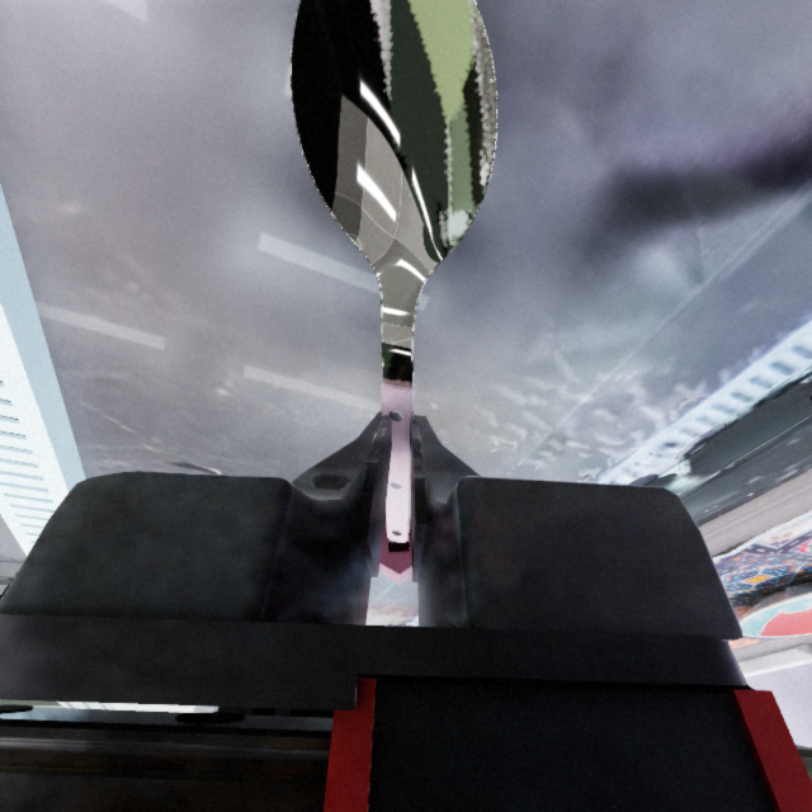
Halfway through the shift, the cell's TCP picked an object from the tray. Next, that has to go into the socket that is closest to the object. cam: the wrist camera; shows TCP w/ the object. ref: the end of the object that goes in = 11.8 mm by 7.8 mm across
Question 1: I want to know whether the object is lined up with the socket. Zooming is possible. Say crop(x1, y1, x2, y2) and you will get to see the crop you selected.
crop(330, 470, 460, 600)
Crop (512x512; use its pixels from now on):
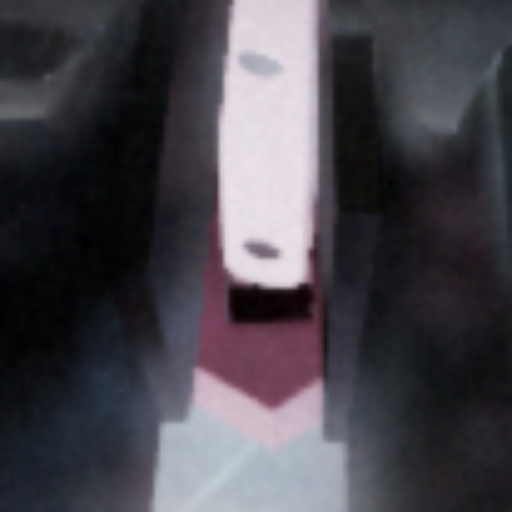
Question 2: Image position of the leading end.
[268, 262]
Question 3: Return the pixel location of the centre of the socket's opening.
[269, 290]
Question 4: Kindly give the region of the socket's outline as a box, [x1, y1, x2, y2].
[225, 258, 314, 324]
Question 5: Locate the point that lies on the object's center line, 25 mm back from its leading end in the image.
[268, 175]
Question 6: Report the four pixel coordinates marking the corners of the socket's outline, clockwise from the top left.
[225, 261], [312, 258], [314, 320], [226, 324]
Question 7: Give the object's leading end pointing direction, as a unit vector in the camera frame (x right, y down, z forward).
[-0.01, 0.71, 0.70]
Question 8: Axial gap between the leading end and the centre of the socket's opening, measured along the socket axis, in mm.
Can't tell exactly from nearly end-on: about 0 to 14 mm. A side view would help.
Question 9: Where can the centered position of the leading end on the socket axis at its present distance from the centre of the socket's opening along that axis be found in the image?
[269, 288]
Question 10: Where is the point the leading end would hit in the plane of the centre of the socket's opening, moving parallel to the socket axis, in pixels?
[268, 264]
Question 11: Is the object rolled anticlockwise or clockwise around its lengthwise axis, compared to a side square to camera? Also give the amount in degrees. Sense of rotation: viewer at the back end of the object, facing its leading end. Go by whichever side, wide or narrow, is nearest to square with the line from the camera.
13.5 degrees clockwise
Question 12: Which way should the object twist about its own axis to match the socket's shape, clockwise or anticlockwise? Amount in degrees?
14.7 degrees anticlockwise
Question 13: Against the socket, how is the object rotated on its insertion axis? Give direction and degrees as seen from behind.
Clockwise 14.7°
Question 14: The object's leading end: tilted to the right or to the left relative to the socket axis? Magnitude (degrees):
0.5 degrees left
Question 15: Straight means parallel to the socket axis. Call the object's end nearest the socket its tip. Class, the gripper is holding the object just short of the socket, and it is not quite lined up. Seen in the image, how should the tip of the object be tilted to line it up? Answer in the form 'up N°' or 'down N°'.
up 11.9°
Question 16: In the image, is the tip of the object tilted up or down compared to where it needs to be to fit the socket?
down
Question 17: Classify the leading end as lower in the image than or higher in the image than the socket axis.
Higher
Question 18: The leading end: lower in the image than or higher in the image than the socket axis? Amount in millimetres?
3.7 mm higher
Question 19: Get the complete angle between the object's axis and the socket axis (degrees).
11.9
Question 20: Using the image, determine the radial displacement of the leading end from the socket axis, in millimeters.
3.7
